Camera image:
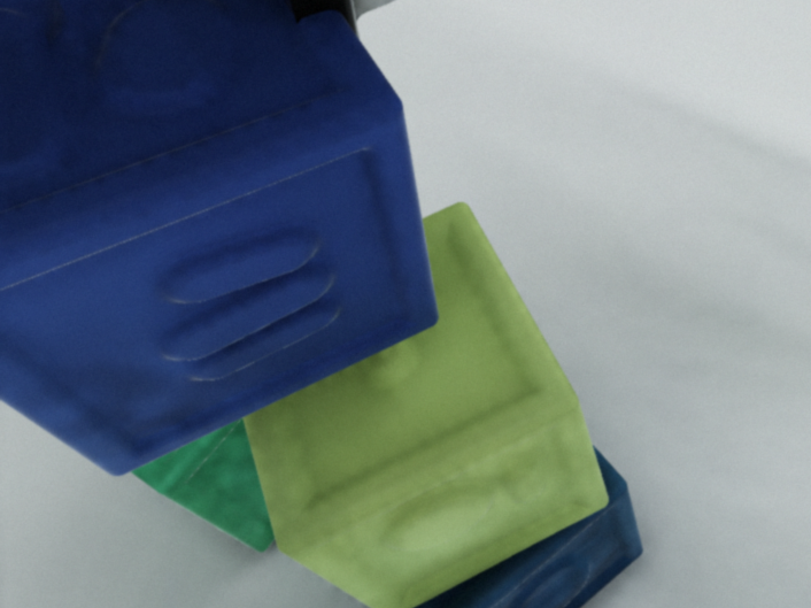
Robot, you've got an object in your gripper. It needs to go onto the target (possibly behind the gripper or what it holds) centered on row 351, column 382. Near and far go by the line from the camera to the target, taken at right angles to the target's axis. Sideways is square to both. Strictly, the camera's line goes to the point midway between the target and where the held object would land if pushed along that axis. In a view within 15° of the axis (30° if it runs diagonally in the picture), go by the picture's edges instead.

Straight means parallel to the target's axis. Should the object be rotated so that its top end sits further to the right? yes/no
no
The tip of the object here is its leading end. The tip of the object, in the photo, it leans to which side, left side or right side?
left
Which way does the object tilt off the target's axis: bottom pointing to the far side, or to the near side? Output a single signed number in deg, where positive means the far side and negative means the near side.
10
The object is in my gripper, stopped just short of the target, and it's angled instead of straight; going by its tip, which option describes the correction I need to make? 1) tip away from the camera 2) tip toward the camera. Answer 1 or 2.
2
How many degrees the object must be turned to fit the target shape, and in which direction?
5° clockwise
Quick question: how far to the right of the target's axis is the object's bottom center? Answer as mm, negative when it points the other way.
-12.4
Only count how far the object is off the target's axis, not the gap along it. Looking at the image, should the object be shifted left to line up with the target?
No
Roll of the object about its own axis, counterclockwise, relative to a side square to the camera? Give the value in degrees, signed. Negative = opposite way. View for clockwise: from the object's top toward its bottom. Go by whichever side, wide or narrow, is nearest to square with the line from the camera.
-5
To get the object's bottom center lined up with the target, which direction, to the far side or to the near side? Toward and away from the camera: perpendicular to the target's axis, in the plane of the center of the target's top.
Near side
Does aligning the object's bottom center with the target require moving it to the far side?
No
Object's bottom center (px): [230, 277]
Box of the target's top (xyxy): [211, 194, 580, 556]
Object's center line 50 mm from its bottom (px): [92, 50]
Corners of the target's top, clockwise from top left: [211, 309], [464, 194], [580, 400], [275, 556]
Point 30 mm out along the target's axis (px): [313, 251]
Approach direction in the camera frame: [0.12, 0.54, 0.83]
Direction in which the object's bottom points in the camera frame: [-0.07, 0.50, 0.86]
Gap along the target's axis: 15.4 mm
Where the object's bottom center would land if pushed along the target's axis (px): [271, 323]
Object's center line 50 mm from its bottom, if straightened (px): [19, 36]
